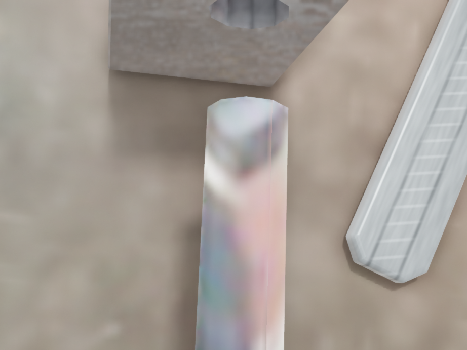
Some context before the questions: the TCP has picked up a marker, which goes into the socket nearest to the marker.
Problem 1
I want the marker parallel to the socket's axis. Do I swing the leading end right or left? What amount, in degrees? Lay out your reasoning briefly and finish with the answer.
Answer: Leading end at [248, 112]
30 mm back along its center line: [242, 286]
If it were straight, that would be at [242, 286]
The difference has a component of 0.2 px left
At about 6.09 px/mm, that's 0.2 / 6.09 = 0.0 mm
Its rear end leans asin(0.0 / 30) = 0° that way
Answer: 0°

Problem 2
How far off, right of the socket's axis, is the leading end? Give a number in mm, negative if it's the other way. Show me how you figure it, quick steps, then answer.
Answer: Leading end at [248, 112], socket at [249, 12]
Gap along the axis ≈ 19.9 mm
Pushed straight in, it lands at [251, 3]
Its miss has a component of 2.6 px right
Scale that way ≈ 5.51 px/mm
Offset = 2.6 / 5.51 = 0.5 mm
Answer: 0.5

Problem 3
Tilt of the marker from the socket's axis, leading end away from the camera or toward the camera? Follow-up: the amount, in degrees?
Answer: away, 5°

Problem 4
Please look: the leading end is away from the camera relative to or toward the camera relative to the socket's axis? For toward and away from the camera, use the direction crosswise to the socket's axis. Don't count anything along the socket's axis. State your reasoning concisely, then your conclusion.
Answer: Leading end at [248, 112], socket at [249, 12]
Gap along the axis ≈ 19.9 mm
Pushed straight in, it lands at [251, 3]
Its miss has a component of 8.4 px toward the camera
Scale that way ≈ 2.52 px/mm
Offset = 8.4 / 2.52 = 3.3 mm
Answer: toward
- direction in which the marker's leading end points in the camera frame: [0.04, -0.97, 0.23]
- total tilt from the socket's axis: 5°
